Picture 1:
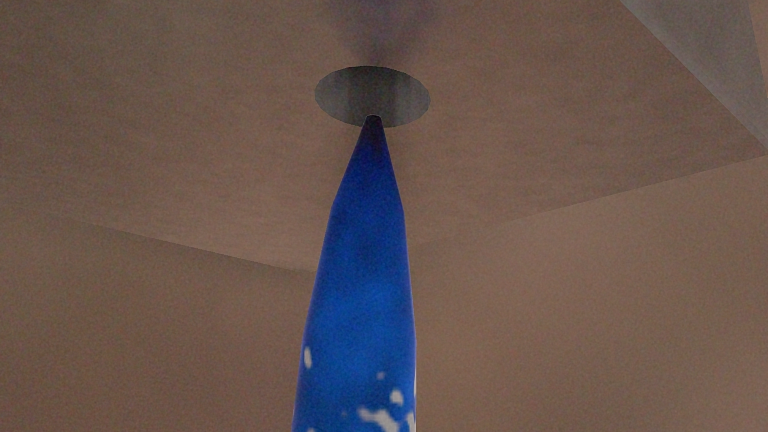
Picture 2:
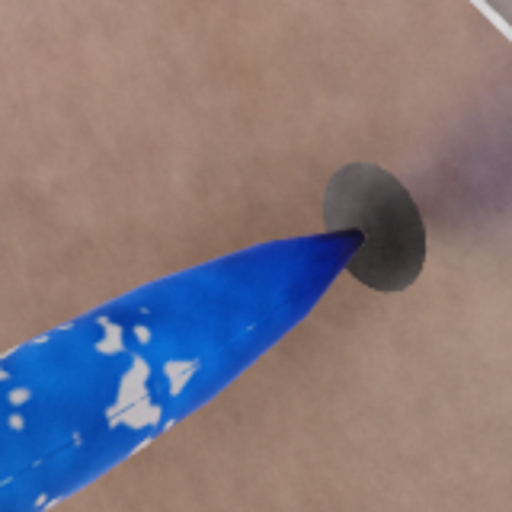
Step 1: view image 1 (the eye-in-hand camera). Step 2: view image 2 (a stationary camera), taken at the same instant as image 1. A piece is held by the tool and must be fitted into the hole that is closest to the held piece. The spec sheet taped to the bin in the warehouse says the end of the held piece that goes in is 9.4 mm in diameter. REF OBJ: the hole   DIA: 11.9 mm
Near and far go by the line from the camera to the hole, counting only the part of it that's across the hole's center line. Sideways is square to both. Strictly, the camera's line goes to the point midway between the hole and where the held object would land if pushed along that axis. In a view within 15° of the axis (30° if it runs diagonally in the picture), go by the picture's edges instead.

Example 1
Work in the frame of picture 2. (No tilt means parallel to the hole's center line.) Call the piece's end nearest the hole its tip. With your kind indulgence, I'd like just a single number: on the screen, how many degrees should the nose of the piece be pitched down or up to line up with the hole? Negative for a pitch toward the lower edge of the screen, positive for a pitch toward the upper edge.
-3°
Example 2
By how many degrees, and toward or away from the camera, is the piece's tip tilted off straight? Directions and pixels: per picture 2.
2 degrees, toward the camera.
